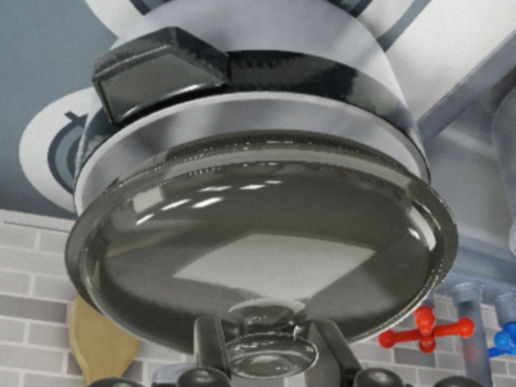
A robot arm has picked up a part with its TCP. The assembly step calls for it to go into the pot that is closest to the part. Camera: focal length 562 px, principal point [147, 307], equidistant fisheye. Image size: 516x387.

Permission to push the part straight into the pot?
Not yet. Tilt the part's rear end 4.1° to the far side, pivoting on its leading end. Shift the part 1.9 mm left and 8.4 mm to the far side. Then guide it straight in.
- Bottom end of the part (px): [261, 249]
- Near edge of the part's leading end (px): [253, 127]
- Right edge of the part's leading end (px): [430, 241]
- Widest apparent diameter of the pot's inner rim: 338 px
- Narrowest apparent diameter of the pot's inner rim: 181 px
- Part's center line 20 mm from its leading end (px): [265, 306]
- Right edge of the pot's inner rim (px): [418, 208]
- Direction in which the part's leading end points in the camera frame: [0.04, -0.90, 0.43]
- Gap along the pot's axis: 18.0 mm
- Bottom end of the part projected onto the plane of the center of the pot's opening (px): [258, 201]
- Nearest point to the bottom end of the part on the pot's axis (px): [256, 261]
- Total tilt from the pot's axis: 4.2°
